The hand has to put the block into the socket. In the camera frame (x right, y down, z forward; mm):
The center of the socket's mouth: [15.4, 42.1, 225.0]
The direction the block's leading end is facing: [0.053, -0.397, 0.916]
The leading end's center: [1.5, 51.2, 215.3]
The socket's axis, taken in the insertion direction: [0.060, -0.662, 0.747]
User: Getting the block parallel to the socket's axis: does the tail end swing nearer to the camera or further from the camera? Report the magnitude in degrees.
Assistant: further, 18.0°
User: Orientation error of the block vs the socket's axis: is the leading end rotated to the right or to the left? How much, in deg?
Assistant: left, 0.3°
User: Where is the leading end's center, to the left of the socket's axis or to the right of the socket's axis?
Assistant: left
